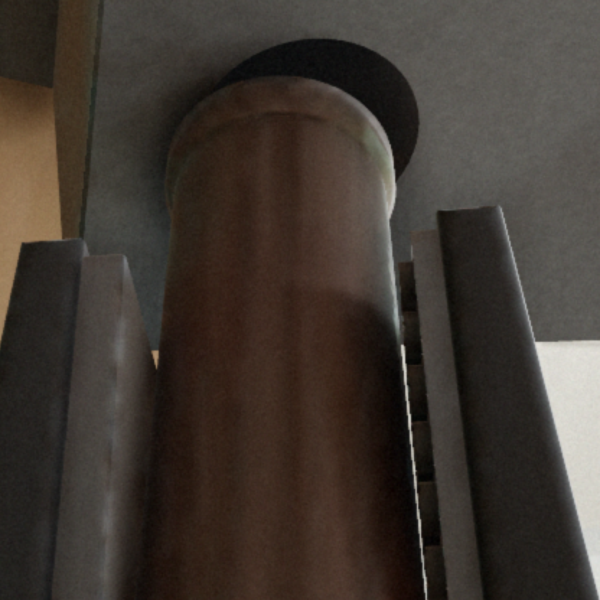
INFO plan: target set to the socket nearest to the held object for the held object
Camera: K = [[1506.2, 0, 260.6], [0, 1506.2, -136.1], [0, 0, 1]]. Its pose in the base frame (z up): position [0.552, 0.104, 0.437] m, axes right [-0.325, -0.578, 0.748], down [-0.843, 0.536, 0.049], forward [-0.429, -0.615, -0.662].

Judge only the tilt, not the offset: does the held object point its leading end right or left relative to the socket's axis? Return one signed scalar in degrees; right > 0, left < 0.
9.7
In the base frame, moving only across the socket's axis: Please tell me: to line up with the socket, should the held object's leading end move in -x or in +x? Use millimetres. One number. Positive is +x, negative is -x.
-0.5
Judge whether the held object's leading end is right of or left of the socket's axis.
left
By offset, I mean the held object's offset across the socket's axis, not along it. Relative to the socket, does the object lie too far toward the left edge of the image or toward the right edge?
It lies too far toward the left edge.
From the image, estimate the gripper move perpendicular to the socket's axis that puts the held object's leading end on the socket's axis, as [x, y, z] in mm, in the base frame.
[-0.5, -2.2, 2.1]
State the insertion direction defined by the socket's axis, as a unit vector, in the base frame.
[0.03, -0.69, -0.73]
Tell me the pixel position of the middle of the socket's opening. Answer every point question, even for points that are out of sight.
(306, 137)
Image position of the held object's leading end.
(280, 164)
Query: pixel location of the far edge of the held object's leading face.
(305, 250)
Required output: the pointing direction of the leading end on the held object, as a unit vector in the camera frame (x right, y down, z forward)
[0.01, -0.45, 0.89]
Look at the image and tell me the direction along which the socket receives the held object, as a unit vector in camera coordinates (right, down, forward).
[-0.16, -0.43, 0.89]
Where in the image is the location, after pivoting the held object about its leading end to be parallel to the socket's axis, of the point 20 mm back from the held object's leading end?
(322, 316)
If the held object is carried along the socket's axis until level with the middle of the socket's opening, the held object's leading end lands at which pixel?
(274, 144)
